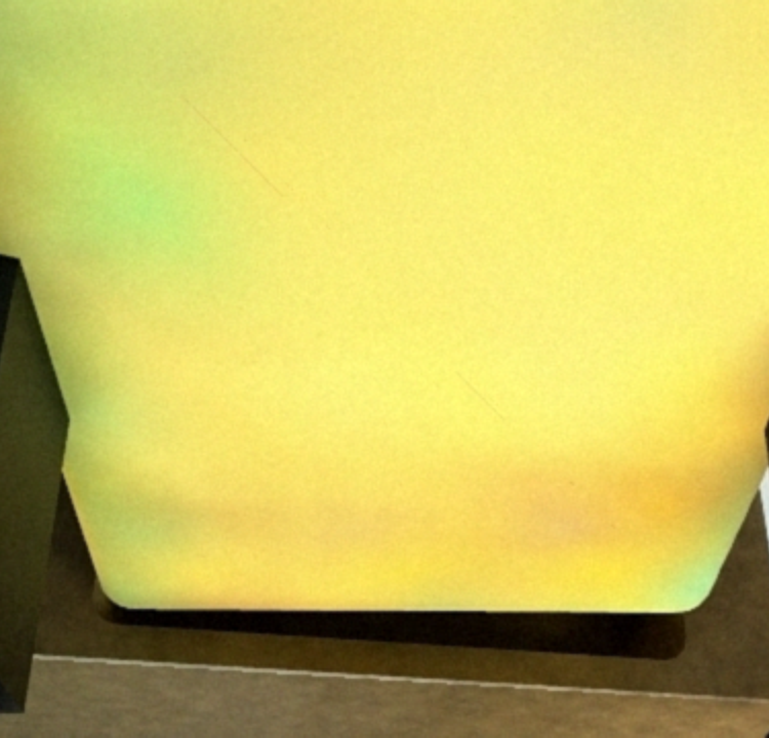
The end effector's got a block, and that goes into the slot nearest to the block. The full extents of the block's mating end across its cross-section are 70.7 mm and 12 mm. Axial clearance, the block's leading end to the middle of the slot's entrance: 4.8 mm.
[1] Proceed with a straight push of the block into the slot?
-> Not yet. Tilt the block's back end 6.3 degrees right, pivoting on its leading end. Then slide it straight in.
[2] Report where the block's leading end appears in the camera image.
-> [408, 574]
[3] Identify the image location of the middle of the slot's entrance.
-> [400, 591]
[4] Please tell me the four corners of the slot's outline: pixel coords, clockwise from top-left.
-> [105, 519], [677, 564], [689, 661], [88, 622]
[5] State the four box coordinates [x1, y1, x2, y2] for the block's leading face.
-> [111, 529, 694, 619]
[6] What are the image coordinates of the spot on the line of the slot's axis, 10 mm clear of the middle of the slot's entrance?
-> [413, 552]
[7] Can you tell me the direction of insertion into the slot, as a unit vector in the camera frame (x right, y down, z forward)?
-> [-0.19, 0.59, 0.79]
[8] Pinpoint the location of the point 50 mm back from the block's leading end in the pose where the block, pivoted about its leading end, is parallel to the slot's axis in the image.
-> [490, 315]
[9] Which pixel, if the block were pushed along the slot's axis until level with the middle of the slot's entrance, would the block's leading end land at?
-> [402, 592]
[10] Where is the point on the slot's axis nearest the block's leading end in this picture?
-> [406, 573]
